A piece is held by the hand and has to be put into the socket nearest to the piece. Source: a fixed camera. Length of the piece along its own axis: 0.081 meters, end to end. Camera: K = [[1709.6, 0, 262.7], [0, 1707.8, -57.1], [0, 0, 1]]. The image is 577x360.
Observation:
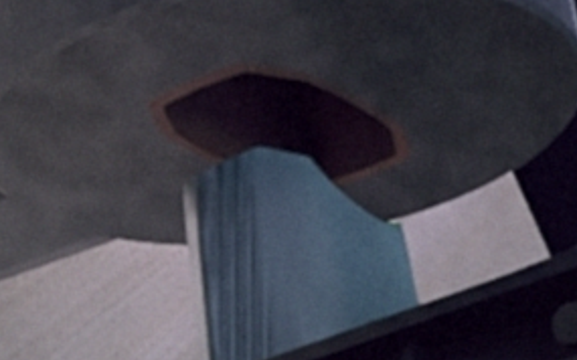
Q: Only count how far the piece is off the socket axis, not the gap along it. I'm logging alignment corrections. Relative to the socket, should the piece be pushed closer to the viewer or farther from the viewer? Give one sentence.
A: It should be pushed farther from the viewer.
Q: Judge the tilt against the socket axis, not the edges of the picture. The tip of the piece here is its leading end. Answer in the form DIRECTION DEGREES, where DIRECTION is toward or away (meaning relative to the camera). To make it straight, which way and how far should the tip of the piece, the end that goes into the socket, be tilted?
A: toward 9
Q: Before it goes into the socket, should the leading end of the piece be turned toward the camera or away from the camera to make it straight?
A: toward
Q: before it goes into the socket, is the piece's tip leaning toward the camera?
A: no
